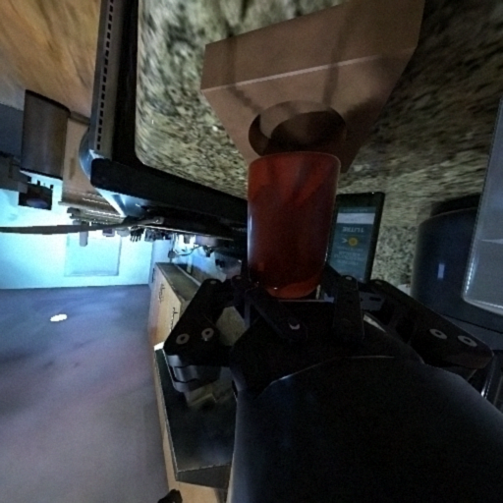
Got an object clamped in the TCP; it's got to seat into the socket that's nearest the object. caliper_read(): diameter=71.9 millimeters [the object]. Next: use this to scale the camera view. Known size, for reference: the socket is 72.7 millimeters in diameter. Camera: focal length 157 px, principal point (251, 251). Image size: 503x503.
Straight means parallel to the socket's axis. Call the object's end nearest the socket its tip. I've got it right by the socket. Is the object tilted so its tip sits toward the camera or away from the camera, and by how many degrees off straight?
Tip toward the camera, 16°
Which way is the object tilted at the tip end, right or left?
Left
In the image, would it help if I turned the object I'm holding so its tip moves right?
Yes
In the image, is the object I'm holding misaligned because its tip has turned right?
No
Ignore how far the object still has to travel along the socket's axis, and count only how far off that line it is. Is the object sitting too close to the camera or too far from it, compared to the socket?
Too far
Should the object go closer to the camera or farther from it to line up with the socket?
Closer
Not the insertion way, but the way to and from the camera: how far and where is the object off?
3 mm too far from the camera
